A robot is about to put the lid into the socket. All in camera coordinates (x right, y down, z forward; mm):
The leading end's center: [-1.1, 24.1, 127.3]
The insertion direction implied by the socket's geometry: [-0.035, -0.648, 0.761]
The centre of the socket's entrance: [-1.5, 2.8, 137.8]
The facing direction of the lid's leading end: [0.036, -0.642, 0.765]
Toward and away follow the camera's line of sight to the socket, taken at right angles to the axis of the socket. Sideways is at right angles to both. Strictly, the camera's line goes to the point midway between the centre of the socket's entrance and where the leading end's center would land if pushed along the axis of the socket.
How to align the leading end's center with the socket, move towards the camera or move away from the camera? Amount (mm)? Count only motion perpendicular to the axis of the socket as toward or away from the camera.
Towards, 9.4 mm
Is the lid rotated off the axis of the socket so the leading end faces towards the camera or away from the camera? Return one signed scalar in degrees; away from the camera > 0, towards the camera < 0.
0
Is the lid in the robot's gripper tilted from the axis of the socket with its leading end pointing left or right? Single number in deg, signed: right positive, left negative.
4
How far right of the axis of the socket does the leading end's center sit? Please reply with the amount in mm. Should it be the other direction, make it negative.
-0.5
